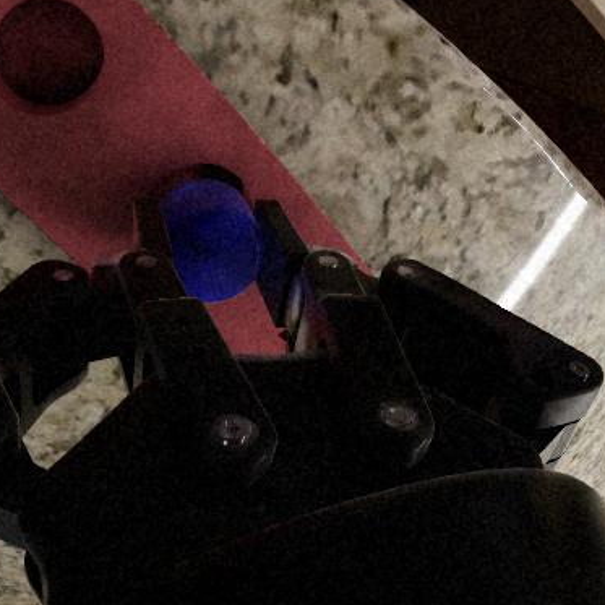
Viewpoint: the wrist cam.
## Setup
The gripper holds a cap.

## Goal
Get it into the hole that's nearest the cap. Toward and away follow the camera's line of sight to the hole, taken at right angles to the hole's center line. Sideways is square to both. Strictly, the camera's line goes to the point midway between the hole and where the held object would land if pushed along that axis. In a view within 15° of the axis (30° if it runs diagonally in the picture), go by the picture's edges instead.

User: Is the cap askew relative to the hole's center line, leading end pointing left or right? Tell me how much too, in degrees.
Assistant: 0 degrees
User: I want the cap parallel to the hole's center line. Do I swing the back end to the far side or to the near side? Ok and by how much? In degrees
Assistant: 1 degree to the near side
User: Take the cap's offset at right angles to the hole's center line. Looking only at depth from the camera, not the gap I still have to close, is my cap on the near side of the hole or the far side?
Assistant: It's on the far side.
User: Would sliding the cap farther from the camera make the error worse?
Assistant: Yes
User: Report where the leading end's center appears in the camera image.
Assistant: [201, 225]
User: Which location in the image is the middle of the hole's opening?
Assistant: [198, 216]
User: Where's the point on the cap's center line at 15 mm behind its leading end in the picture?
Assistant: [209, 247]
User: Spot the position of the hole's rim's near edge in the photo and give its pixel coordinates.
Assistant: [181, 166]
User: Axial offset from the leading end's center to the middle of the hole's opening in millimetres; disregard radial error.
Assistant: 3 mm
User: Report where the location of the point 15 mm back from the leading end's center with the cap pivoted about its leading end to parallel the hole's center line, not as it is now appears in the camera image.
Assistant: [208, 247]
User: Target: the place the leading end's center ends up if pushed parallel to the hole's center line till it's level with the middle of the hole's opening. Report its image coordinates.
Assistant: [200, 221]
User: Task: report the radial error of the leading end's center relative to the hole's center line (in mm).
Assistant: 2
